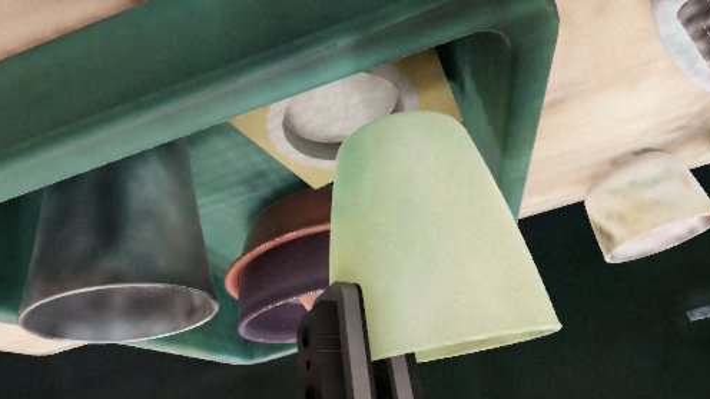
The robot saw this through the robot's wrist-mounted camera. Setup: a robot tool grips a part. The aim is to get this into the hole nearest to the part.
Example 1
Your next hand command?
Swing the part's tail end 4° right and 5° to the near side, pivoting on its leading end. Shift the part 0.0201 m left and 0.0174 m to the far side. Then guide it straight in.
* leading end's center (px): (400, 149)
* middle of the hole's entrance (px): (345, 122)
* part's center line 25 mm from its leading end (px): (412, 205)
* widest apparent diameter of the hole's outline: 124 px
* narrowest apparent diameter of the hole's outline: 85 px
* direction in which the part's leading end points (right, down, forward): [-0.18, -0.94, 0.29]
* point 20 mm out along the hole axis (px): (353, 155)
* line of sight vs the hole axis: 50°
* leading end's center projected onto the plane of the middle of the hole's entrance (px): (379, 83)
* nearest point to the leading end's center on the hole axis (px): (361, 184)
